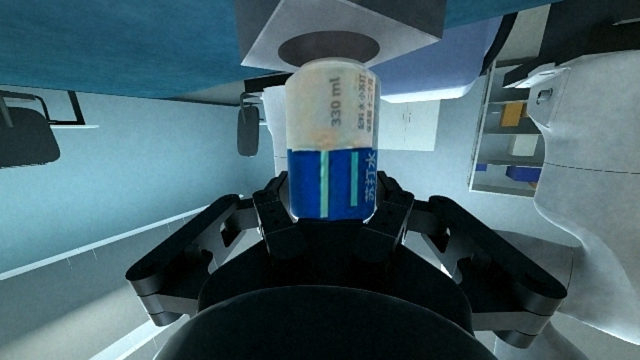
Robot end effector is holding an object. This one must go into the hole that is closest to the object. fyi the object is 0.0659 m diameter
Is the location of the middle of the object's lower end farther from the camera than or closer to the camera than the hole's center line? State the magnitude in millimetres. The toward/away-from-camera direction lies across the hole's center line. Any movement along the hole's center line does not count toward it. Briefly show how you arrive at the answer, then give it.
Leading end at (332, 72), hole at (328, 55)
Gap along the axis ≈ 10.3 mm
Pushed straight in, it lands at (332, 55)
Its miss has a component of 0.7 px farther from the camera
Scale that way ≈ 0.54 px/mm
Offset = 0.7 / 0.54 = 1.3 mm
So: farther, 1.3 mm
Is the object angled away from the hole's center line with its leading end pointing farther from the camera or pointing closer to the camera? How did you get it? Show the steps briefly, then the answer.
If it were straight, the object would be seen about 76° from end-on
It's seen about 71° from end-on
Its back end leans 76 - 71 = 5° closer to the camera, so its leading end points farther from the camera
So: farther
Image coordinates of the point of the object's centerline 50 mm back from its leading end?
(331, 145)
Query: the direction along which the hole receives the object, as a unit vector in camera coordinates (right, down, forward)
[-0.02, -0.97, -0.26]
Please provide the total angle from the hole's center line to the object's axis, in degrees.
5 degrees
